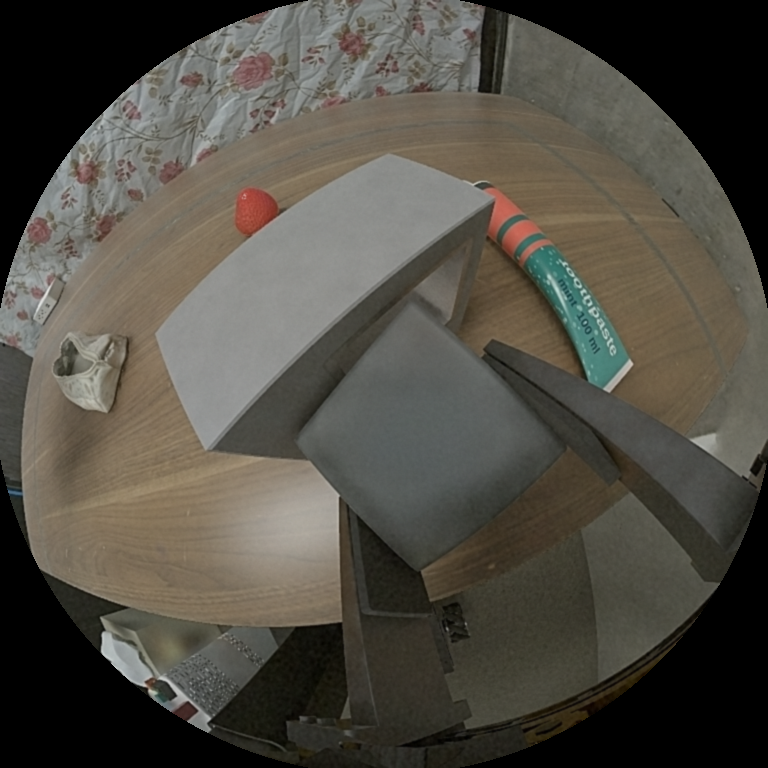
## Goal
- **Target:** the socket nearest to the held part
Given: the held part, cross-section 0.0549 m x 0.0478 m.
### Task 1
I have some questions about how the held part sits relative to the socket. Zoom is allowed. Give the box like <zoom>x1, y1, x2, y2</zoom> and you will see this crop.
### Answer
<zoom>170, 140, 630, 600</zoom>
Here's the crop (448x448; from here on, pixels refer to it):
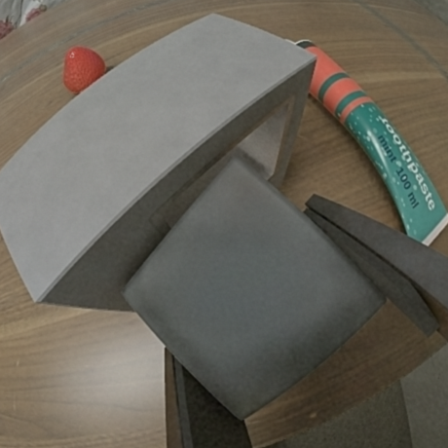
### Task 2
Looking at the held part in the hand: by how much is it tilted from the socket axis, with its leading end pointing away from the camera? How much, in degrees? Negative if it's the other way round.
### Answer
-1
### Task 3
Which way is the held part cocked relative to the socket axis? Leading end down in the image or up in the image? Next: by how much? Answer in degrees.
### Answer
up, 1 degree
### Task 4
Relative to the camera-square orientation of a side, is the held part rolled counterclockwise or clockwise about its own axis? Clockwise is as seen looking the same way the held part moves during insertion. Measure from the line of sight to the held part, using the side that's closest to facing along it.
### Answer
counterclockwise
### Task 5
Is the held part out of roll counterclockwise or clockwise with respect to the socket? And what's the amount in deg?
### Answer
counterclockwise, 20 degrees
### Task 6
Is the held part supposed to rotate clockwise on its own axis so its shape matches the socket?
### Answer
yes
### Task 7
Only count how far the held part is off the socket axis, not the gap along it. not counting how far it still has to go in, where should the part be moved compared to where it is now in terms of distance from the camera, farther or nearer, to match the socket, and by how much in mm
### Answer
farther, 3.0 mm
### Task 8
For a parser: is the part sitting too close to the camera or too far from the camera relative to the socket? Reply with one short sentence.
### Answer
It is too close to the camera.
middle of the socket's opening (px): (234, 187)
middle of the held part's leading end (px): (200, 232)
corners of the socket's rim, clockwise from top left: (160, 213), (289, 101), (273, 174), (190, 255)
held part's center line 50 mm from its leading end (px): (299, 330)
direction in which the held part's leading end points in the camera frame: [-0.69, -0.68, 0.25]
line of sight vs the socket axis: 71 degrees
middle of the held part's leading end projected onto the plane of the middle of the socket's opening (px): (194, 227)
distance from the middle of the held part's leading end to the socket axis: 21.0 mm
